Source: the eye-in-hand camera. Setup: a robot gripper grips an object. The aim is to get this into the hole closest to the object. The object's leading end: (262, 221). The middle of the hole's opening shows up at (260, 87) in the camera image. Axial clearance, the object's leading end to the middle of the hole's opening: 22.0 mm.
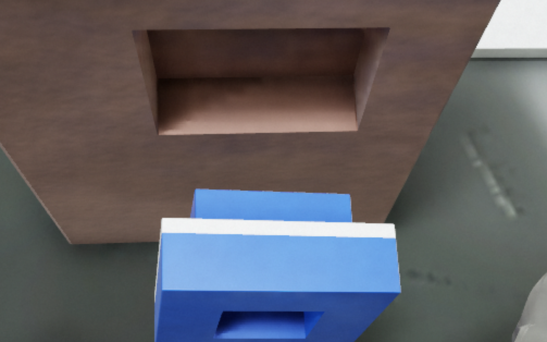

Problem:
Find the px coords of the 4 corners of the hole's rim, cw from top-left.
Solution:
(131, 30), (390, 27), (357, 130), (157, 135)
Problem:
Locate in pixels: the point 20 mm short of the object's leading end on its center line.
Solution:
(266, 311)
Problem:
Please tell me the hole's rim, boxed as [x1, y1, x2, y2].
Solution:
[131, 27, 390, 135]
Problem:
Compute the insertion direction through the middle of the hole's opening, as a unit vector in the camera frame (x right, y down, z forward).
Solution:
[-0.05, -0.96, 0.26]
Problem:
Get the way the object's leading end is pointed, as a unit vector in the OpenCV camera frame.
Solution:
[-0.06, -0.94, 0.35]
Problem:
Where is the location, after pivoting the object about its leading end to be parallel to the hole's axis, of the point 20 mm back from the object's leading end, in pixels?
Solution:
(266, 313)
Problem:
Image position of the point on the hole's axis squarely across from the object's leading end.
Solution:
(264, 192)
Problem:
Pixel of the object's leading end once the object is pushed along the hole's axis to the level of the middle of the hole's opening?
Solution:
(258, 126)
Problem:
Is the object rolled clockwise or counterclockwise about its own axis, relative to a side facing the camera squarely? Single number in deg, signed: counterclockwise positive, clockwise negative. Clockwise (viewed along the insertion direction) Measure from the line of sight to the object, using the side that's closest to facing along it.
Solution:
-9
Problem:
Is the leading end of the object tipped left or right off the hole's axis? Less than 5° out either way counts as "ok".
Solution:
ok
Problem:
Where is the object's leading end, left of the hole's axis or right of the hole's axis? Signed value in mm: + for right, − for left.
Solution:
-0.7
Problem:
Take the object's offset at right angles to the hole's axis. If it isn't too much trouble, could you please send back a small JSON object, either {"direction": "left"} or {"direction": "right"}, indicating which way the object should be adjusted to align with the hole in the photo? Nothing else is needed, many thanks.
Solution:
{"direction": "right"}
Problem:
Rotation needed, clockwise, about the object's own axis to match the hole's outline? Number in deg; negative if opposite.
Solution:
-7
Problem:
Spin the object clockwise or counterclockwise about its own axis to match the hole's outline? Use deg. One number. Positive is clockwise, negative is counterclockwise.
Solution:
-7
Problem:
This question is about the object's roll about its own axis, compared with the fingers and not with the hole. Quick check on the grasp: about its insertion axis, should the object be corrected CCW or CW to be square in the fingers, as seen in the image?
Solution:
CCW
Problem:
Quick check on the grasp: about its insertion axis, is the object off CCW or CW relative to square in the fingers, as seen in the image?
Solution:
CW
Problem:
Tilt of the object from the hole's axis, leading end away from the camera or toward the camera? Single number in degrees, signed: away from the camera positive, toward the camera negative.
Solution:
5
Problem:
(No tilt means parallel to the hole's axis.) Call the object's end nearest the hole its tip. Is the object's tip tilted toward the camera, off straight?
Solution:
No.
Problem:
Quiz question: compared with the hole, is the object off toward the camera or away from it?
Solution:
Away from it
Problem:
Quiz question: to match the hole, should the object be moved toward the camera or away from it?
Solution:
Toward it
